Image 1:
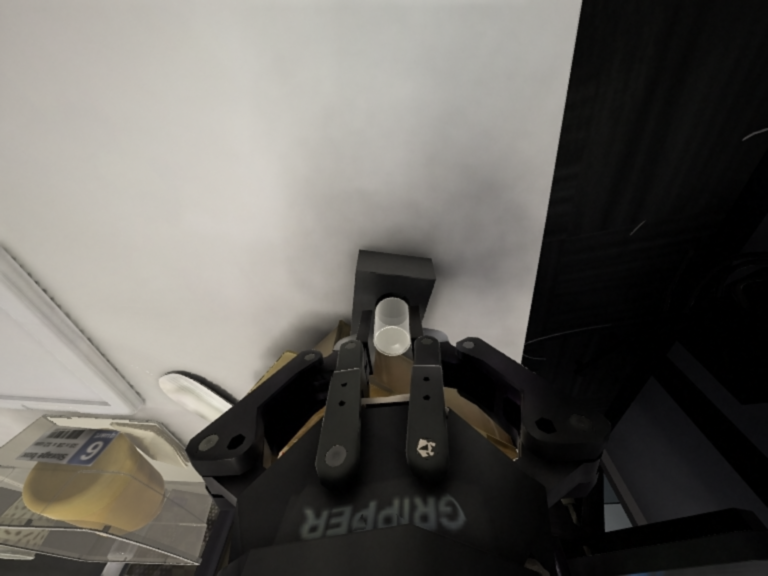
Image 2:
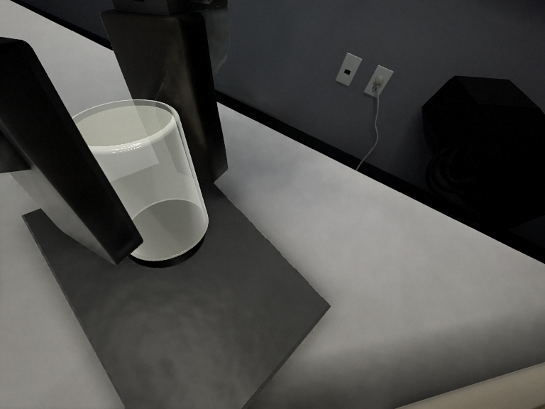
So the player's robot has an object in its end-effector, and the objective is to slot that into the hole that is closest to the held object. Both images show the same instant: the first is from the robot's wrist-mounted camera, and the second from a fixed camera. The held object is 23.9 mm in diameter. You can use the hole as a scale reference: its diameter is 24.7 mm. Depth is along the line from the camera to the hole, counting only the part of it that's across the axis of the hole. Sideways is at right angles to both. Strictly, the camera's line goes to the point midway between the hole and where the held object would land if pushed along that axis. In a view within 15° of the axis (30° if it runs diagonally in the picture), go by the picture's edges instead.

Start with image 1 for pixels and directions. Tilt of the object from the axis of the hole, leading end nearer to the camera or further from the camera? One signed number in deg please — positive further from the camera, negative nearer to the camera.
14
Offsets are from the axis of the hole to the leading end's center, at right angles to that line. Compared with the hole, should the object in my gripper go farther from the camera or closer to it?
It should go closer to the camera.
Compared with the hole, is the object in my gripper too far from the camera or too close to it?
It's too far from the camera.
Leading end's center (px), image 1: [392, 312]
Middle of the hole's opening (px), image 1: [392, 305]
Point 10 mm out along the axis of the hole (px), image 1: [392, 316]
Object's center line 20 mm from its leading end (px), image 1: [392, 328]
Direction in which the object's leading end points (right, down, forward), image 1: [0.04, -0.43, 0.90]
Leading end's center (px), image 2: [167, 226]
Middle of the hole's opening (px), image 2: [165, 230]
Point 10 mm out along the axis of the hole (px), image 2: [161, 212]
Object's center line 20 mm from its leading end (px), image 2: [143, 172]
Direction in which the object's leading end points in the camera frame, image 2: [-0.03, 0.70, 0.71]
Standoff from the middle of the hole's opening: 0.0048 m
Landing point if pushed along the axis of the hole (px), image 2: [168, 234]
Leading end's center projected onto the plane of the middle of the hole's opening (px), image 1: [392, 307]
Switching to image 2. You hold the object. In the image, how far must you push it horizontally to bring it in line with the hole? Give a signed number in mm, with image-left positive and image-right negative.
+0.8 mm
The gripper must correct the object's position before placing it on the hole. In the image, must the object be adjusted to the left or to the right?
To the left
